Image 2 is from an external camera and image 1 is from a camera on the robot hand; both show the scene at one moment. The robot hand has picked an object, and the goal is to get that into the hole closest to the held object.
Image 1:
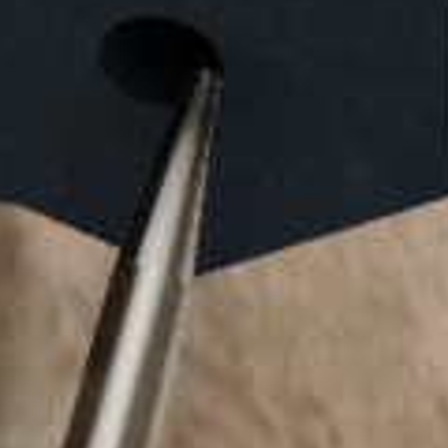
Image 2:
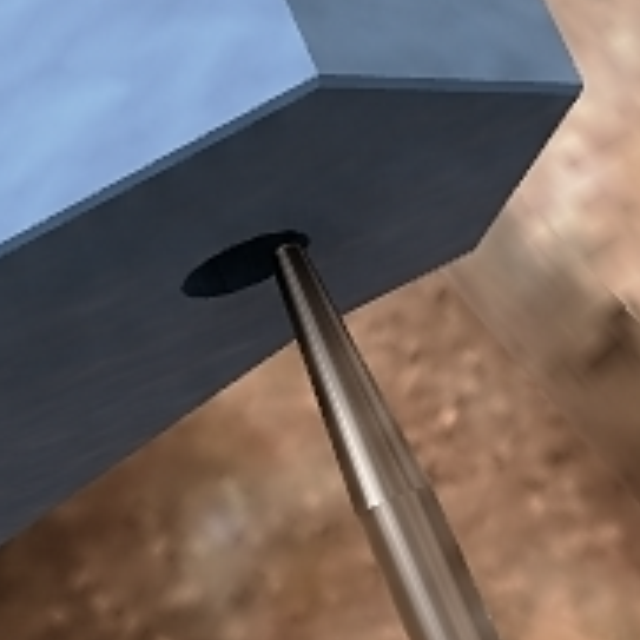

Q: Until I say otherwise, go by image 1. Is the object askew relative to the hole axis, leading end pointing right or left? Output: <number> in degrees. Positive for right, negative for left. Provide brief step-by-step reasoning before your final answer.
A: Leading end at [203, 76]
20 mm back along its center line: [151, 282]
If it were straight, that would be at [152, 279]
The difference has a component of 0.2 px right
At about 14.0 px/mm, that's 0.2 / 14.0 = 0.0 mm
Its back end leans asin(0.0 / 20) = 0° that way
Answer: 0
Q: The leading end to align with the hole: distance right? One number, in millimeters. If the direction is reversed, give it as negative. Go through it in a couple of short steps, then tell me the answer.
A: Leading end at [203, 76], hole at [160, 63]
Gap along the axis ≈ 0.6 mm
Pushed straight in, it lands at [204, 71]
Its miss has a component of 44.9 px right
Scale that way ≈ 12.36 px/mm
Offset = 44.9 / 12.36 = 3.6 mm
Answer: -3.6
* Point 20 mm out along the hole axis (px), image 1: [103, 263]
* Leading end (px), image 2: [283, 248]
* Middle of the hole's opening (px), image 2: [245, 265]
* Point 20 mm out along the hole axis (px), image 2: [348, 507]
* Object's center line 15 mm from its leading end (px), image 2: [363, 430]
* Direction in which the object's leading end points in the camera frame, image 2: [-0.38, -0.90, 0.20]
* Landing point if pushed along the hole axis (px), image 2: [280, 241]
